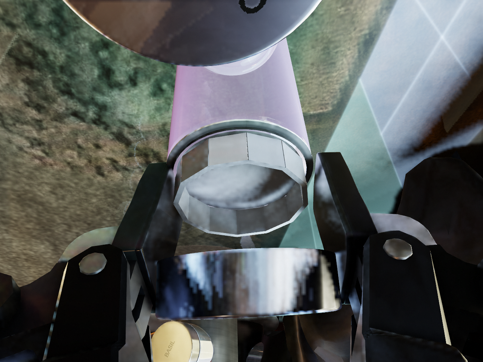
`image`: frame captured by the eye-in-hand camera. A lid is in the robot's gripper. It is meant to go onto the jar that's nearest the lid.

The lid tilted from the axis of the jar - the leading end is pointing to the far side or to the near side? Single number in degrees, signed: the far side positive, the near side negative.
-19
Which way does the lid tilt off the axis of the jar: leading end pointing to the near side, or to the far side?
Near side
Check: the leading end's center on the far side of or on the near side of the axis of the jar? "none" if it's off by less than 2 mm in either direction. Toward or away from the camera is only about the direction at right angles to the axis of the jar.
none
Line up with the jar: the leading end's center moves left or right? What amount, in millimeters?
0.4 mm left
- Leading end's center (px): (246, 260)
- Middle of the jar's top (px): (241, 204)
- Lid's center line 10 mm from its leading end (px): (248, 302)
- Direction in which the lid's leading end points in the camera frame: [-0.05, -0.95, 0.31]
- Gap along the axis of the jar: 17.1 mm
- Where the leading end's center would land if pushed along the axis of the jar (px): (242, 203)
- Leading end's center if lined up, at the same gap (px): (244, 260)
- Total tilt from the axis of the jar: 19 deg
